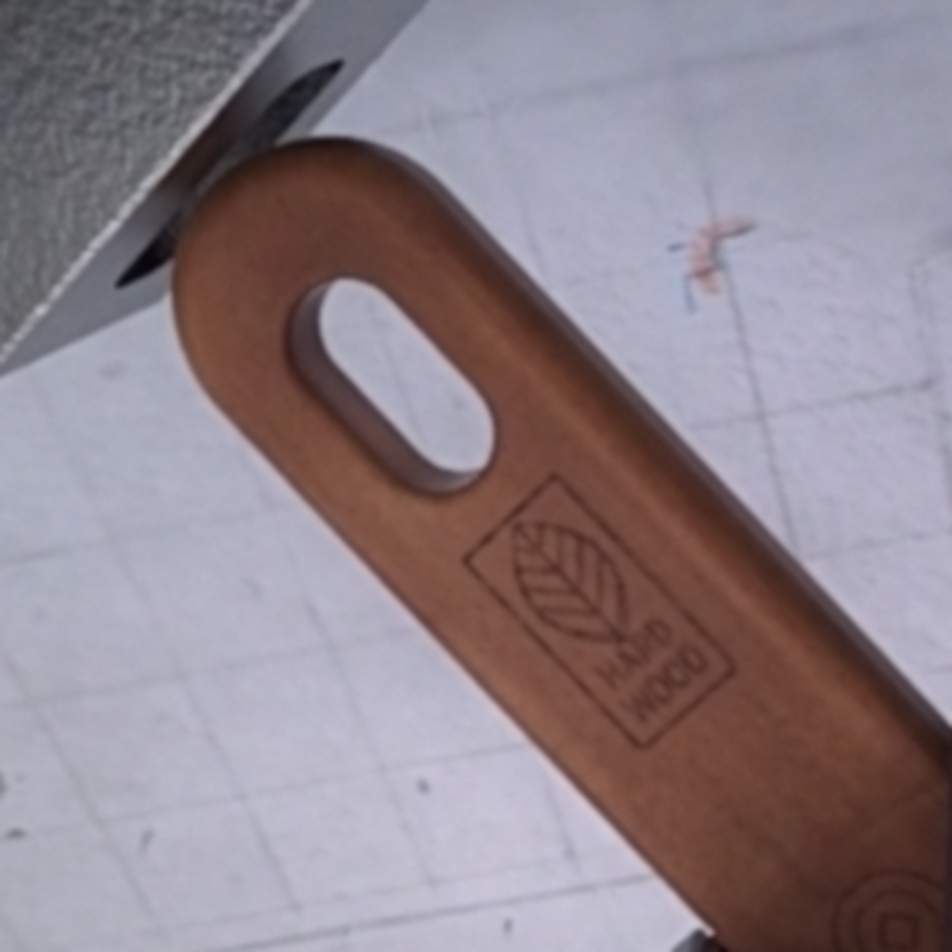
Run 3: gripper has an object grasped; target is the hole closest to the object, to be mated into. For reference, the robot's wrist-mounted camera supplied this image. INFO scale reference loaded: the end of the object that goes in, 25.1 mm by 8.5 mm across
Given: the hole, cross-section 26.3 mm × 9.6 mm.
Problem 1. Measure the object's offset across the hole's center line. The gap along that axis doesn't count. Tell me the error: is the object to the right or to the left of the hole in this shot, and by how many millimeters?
To the left, 1 millimeter

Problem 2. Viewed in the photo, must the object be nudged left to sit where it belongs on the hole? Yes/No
No
